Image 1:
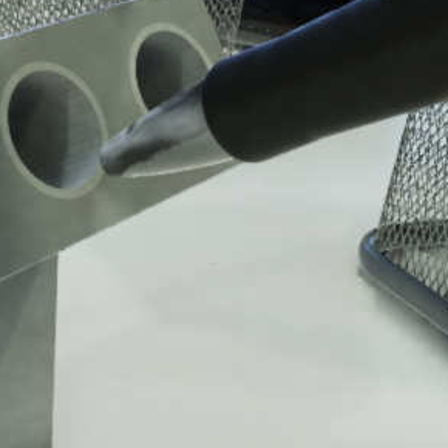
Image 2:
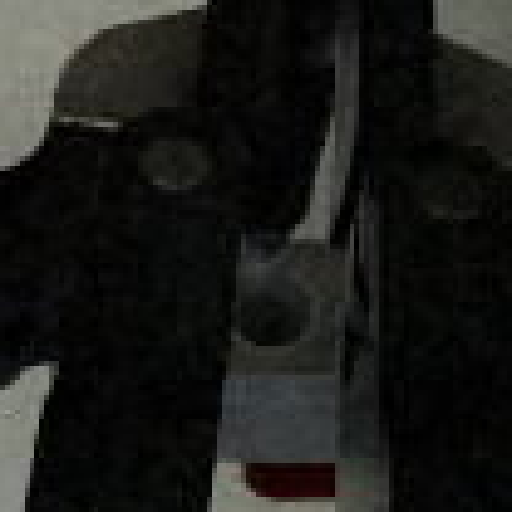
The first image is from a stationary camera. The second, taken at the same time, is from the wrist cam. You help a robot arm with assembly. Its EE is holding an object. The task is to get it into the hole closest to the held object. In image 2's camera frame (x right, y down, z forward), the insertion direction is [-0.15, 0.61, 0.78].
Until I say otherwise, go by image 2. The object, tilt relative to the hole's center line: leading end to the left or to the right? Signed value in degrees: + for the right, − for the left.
0.0

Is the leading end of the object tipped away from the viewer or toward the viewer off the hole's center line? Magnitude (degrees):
Away, 0.6 degrees

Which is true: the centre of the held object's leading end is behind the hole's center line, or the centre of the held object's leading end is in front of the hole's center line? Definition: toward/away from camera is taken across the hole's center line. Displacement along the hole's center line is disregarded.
Behind

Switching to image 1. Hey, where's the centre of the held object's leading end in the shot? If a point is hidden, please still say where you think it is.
(113, 160)

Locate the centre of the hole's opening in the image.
(56, 129)

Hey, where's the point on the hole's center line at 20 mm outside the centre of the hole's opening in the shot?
(178, 78)

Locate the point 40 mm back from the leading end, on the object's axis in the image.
(409, 47)

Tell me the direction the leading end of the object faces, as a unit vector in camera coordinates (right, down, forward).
[-0.63, 0.26, 0.73]

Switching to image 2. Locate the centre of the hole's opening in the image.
(269, 307)

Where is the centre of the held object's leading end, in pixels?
(262, 261)

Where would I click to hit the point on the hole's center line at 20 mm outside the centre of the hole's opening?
(280, 248)

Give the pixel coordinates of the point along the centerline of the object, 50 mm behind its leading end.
(292, 77)

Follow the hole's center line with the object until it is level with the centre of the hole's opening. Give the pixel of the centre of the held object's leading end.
(259, 276)

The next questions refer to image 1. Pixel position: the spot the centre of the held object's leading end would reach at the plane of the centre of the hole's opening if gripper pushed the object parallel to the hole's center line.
(82, 171)
